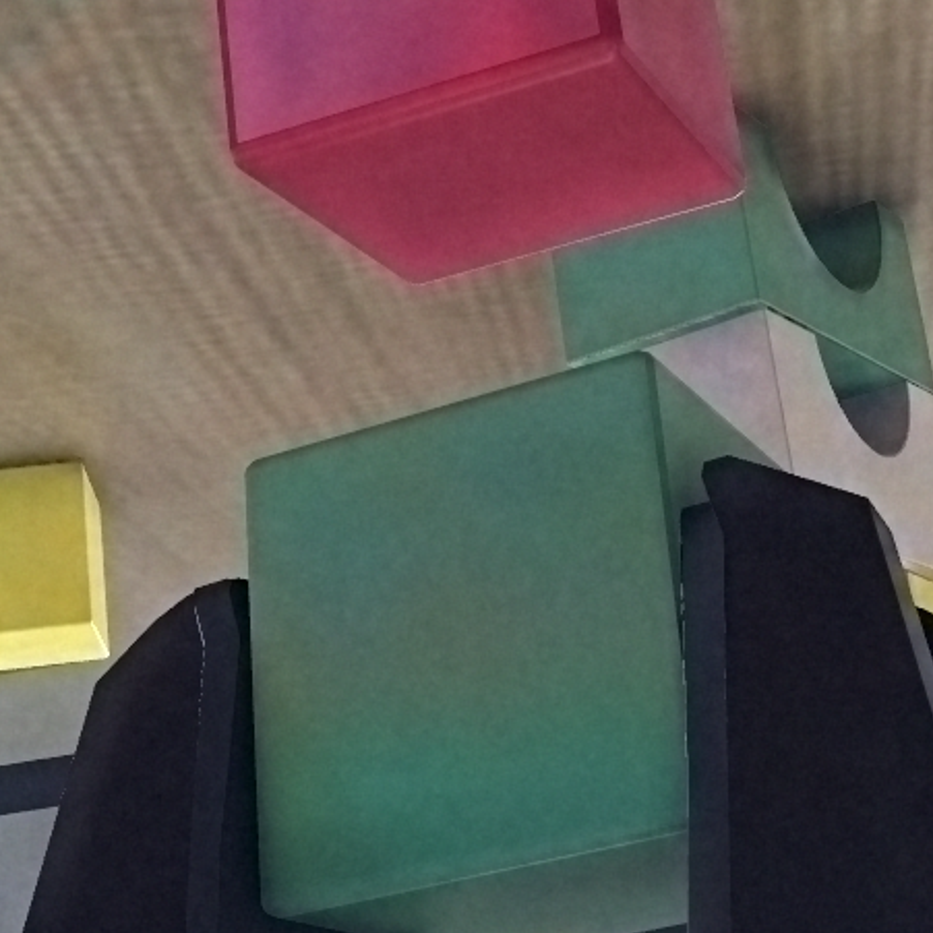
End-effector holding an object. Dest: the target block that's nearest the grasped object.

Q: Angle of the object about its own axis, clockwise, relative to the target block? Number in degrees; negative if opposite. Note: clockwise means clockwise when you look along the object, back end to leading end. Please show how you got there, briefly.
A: Across its leading end, its midline runs from (353, 519) to (732, 416)
Matched to the target block, that would run from (348, 517) to (735, 419)
So it's rolled about 3° anticlockwise
So: -3
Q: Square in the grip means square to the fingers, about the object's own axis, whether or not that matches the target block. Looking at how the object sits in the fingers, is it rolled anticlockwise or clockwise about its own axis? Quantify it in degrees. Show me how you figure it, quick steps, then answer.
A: Across its leading end, its midline runs from (353, 519) to (732, 416)
Square in the fingers, that would run from (353, 519) to (732, 416)
So it's rolled about 0°
So: 0°
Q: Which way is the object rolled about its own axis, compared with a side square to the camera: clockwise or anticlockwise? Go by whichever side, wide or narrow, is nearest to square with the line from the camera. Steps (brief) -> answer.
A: Across its leading end, its midline runs from (353, 519) to (732, 416)
Square to the camera, that would run from (324, 491) to (746, 448)
So it's rolled about 24° anticlockwise
So: anticlockwise
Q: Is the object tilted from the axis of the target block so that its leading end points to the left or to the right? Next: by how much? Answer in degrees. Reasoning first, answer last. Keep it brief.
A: Leading end at (537, 469)
20 mm back along its center line: (565, 752)
If it were straight, that would be at (575, 757)
The difference has a component of 9.4 px to the left
At about 15.26 px/mm, that's 9.4 / 15.26 = 0.6 mm
Its back end leans asin(0.6 / 20) = 2° that way, so its leading end points to the right
So: right, 2°
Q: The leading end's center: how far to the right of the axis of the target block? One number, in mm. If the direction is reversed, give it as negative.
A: -0.4
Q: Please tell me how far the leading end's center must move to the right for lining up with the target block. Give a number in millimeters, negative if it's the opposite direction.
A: +0.4
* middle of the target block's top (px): (504, 185)
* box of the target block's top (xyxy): [222, 49, 754, 293]
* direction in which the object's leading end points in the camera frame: [-0.12, -0.91, 0.41]
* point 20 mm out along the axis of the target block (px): (539, 446)
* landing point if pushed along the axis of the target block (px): (499, 185)
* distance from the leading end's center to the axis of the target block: 0.4 mm
